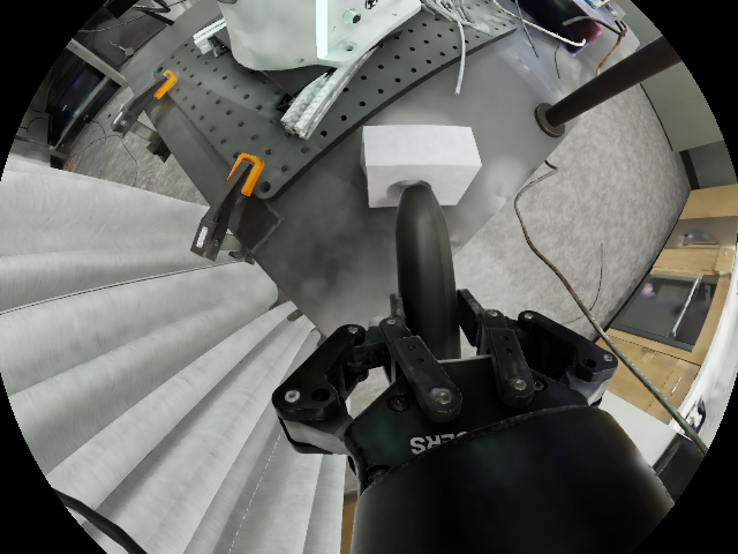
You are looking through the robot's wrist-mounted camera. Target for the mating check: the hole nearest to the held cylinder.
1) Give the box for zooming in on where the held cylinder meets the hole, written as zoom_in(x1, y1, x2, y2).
zoom_in(260, 110, 530, 380)
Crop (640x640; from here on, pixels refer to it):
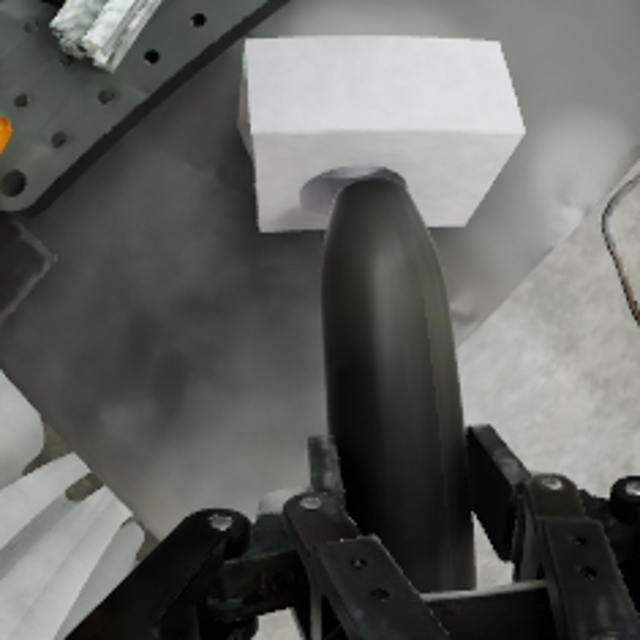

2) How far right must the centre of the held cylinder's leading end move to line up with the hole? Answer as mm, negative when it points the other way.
-5.8

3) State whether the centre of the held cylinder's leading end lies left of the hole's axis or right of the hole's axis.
Right

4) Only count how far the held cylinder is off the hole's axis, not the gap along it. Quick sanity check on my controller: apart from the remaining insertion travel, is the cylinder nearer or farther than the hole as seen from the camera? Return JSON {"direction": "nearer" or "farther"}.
{"direction": "nearer"}

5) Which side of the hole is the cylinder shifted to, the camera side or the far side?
The camera side, 3.8 mm.

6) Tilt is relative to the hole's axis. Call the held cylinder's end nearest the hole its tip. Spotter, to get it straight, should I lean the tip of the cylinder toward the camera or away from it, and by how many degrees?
Toward the camera, 5.9°

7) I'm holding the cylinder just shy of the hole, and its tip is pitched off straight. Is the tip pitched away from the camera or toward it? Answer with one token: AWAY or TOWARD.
AWAY

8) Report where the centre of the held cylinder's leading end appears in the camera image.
x=371, y=197

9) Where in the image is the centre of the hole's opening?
x=353, y=193

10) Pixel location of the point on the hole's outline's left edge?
x=298, y=199

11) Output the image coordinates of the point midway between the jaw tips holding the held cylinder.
x=397, y=463

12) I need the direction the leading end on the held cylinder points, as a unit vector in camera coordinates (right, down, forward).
[-0.03, -0.97, 0.26]

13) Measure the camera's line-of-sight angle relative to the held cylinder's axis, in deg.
57.6°

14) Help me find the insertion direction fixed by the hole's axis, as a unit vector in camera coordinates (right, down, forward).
[-0.05, -0.99, 0.16]

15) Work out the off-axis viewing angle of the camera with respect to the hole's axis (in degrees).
62.9°

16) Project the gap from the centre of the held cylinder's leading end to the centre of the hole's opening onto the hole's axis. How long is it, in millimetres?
4.1 mm

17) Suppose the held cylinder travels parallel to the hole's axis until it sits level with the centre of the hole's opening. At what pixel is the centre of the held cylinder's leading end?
x=369, y=186

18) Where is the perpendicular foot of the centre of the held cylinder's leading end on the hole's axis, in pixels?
x=354, y=204

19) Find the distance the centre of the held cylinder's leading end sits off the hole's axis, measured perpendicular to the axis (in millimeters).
6.9 mm
